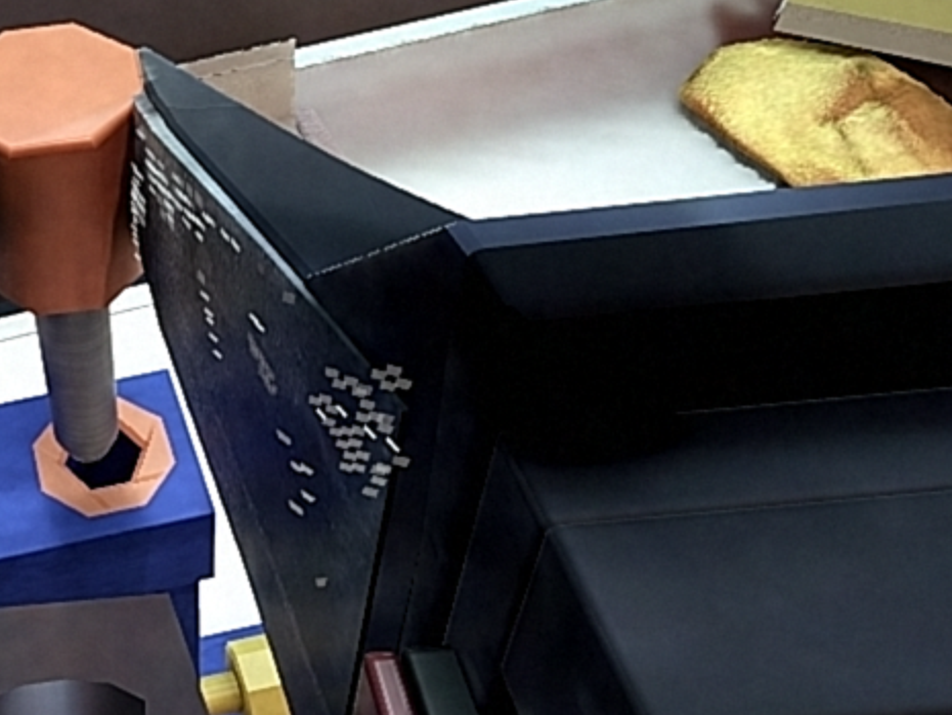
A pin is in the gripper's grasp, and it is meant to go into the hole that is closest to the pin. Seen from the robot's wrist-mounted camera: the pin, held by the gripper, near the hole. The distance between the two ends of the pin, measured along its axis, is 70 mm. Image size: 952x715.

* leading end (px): (88, 444)
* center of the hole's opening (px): (102, 453)
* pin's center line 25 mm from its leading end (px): (76, 348)
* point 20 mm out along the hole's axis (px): (92, 379)
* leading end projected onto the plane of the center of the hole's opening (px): (93, 478)

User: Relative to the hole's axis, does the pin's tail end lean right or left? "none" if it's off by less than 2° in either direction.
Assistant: none

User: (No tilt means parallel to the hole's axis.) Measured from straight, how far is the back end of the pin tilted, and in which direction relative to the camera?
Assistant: 3.0°, toward the camera

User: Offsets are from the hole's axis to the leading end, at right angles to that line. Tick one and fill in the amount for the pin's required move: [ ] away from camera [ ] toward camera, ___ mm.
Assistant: Away from camera, 4.4 mm

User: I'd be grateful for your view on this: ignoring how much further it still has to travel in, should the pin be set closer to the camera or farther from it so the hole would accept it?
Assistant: farther
